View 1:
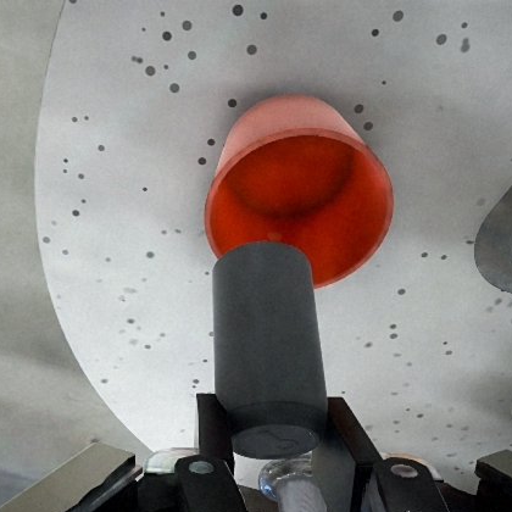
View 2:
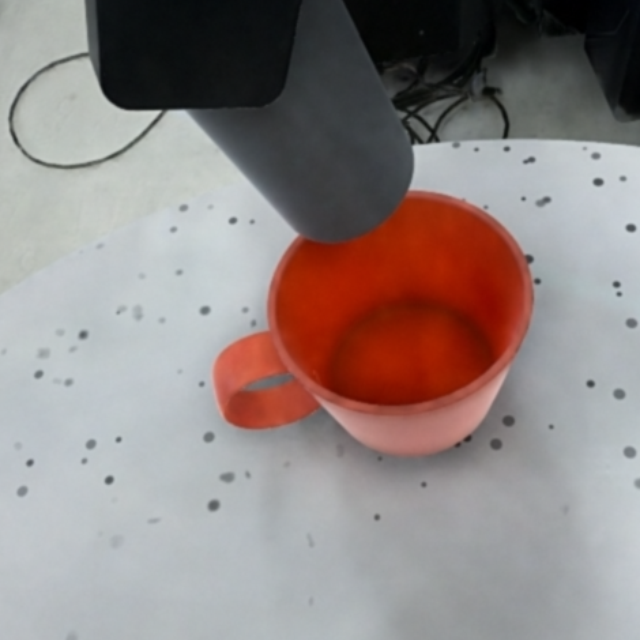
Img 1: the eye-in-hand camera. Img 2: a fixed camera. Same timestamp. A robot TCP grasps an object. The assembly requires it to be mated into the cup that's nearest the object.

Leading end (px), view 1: (260, 268)
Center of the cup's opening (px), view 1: (297, 219)
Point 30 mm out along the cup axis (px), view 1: (308, 278)
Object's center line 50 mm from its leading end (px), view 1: (272, 430)
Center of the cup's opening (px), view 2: (397, 292)
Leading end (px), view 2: (348, 182)
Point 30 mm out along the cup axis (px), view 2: (381, 192)
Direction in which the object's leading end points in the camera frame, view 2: [0.32, 0.26, 0.91]
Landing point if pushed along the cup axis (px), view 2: (364, 255)
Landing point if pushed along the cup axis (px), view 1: (256, 225)
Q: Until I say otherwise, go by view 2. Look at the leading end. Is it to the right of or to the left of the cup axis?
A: Left
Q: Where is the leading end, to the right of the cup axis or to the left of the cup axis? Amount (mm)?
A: Left, 6 mm
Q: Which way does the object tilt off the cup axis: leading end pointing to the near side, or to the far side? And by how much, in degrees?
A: Far side, 6.1°
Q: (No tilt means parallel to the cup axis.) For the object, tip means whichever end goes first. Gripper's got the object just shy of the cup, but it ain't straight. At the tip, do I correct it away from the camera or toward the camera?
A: Toward
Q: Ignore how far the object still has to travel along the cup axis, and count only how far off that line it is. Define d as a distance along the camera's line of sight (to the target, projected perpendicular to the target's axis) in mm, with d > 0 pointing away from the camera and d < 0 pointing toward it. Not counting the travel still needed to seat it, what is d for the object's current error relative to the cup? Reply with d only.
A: 11
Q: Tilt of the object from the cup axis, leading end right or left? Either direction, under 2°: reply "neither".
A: Right
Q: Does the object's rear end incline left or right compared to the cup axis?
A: Left
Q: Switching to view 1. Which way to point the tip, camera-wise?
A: Away from the camera.
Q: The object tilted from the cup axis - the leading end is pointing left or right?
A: Right
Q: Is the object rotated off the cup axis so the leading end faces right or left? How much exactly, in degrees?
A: Right, 1.6°
